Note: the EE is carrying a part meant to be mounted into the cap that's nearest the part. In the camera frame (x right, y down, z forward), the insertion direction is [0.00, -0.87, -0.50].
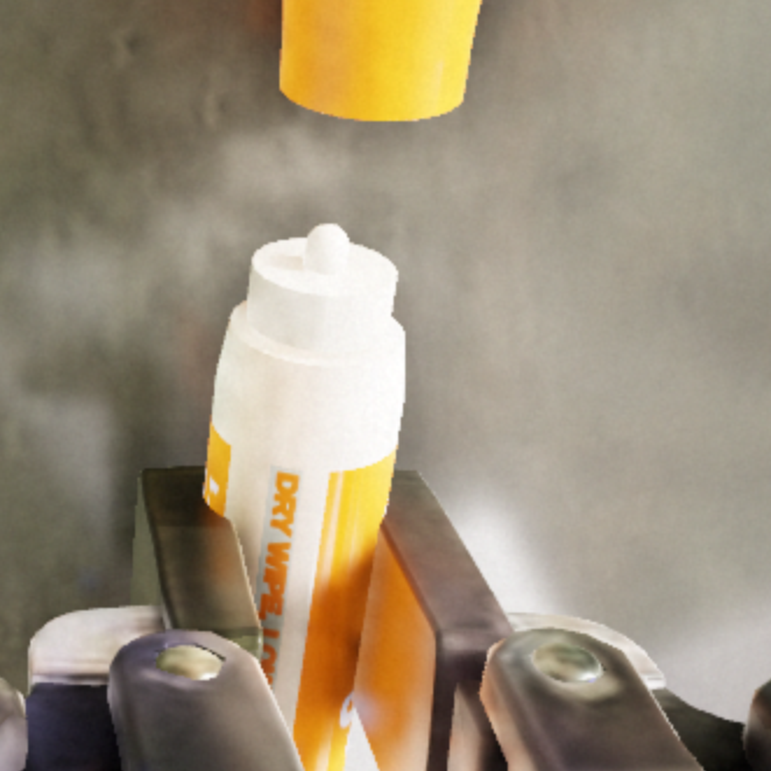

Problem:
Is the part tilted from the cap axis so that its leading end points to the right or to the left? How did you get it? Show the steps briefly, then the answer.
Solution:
Leading end at [329, 225]
50 mm back along its center line: [269, 681]
If it were straight, that would be at [284, 672]
The difference has a component of 13.3 px to the left
At about 9.98 px/mm, that's 13.3 / 9.98 = 1.3 mm
Its rear end leans asin(1.3 / 50) = 1° that way, so its leading end points to the right
Final answer: right
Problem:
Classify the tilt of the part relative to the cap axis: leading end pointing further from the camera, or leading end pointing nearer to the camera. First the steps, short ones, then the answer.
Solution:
Leading end at [329, 225]
50 mm back along its center line: [269, 681]
If it were straight, that would be at [284, 672]
The difference has a component of 11.0 px nearer to the camera
At about 6.3 px/mm, that's 11.0 / 6.3 = 1.7 mm
Its rear end leans asin(1.7 / 50) = 2° that way, so its leading end points further from the camera
Final answer: further
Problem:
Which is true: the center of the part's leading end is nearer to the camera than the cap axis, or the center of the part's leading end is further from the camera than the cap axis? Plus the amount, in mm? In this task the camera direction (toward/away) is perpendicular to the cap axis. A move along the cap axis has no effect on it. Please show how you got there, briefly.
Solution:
Leading end at [329, 225], cap at [370, 88]
Gap along the axis ≈ 11.5 mm
Pushed straight in, it lands at [342, 100]
Its miss has a component of 13.6 px nearer to the camera
Scale that way ≈ 4.05 px/mm
Offset = 13.6 / 4.05 = 3.4 mm
Final answer: nearer, 3.4 mm
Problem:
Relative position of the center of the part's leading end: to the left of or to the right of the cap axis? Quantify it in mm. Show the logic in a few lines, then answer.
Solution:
Leading end at [329, 225], cap at [370, 88]
Gap along the axis ≈ 11.5 mm
Pushed straight in, it lands at [342, 100]
Its miss has a component of 26.6 px to the left
Scale that way ≈ 12.04 px/mm
Offset = 26.6 / 12.04 = 2.2 mm
Final answer: left, 2.2 mm
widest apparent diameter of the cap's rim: 166 px
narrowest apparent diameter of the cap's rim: 55 px
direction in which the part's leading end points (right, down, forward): [0.03, -0.88, -0.47]
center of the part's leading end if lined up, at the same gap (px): [357, 212]
